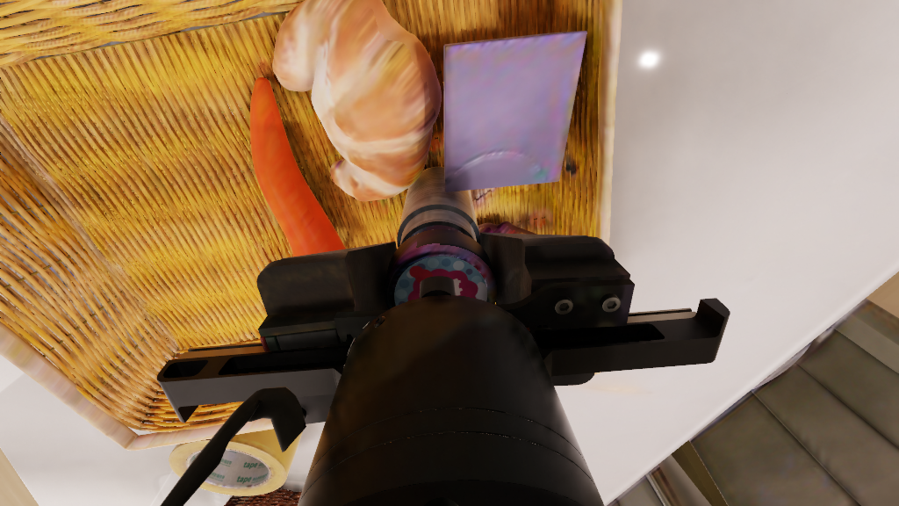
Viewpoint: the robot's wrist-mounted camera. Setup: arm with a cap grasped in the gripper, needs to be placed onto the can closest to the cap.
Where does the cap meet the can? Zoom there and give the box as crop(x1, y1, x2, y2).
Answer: crop(350, 200, 490, 340)
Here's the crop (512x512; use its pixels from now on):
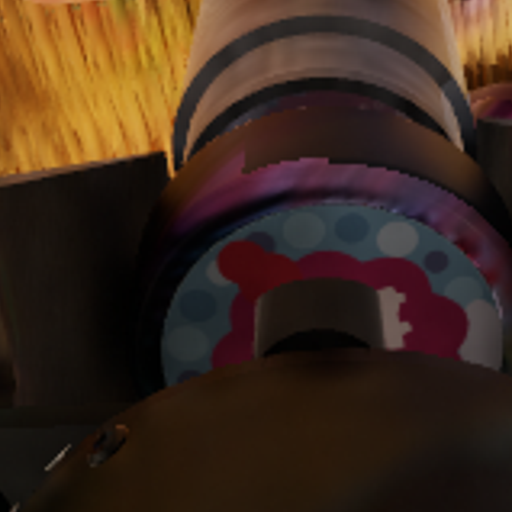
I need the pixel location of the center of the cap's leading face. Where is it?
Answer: (329, 280)
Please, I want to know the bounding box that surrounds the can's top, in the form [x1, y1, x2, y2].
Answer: [176, 76, 470, 324]
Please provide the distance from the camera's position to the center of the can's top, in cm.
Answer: 16.9 cm
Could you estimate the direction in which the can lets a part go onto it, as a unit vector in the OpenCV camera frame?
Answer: [-0.03, -0.53, 0.85]
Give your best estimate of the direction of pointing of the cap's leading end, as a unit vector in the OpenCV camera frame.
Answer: [-0.05, -0.45, 0.89]
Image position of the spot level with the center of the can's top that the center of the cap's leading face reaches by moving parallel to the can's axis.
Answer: (329, 227)
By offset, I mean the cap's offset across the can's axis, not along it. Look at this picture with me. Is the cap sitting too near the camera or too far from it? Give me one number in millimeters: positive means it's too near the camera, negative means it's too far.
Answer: -3.1 mm
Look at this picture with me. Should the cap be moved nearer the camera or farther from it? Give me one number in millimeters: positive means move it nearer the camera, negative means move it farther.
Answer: +3.1 mm
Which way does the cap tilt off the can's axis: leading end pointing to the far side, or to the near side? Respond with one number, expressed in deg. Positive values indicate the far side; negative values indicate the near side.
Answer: +5
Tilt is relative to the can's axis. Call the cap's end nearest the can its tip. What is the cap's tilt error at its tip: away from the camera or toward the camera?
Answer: The tip is off by 5° away from the camera.
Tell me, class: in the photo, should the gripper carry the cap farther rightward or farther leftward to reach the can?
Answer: It should carry it farther leftward.
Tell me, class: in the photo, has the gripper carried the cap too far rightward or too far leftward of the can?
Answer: It has carried it too far rightward.
